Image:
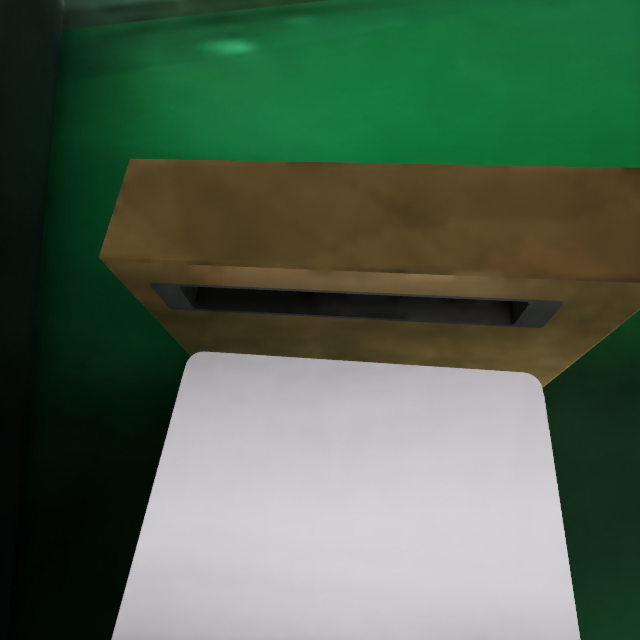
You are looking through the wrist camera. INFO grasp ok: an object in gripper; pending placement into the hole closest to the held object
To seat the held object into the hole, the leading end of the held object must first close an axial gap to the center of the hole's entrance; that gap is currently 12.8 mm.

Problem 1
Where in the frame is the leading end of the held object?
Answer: (358, 369)
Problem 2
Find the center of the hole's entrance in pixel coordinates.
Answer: (348, 305)
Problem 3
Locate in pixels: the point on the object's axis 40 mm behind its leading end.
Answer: (343, 601)
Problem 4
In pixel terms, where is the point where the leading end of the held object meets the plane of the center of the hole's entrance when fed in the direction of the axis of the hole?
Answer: (361, 312)
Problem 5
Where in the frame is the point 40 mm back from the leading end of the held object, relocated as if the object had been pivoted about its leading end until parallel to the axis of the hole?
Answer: (344, 600)
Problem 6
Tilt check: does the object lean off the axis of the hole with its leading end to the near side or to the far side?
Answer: Far side
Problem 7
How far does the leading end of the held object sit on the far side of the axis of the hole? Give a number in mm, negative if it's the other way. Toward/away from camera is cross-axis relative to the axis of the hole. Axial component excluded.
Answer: 3
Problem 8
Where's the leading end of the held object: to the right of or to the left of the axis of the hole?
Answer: Right
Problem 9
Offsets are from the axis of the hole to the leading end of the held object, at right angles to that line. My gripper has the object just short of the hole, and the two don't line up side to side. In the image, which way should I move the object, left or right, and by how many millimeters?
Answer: Left, 3 mm
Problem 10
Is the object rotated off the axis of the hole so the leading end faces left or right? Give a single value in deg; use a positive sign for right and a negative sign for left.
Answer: 0
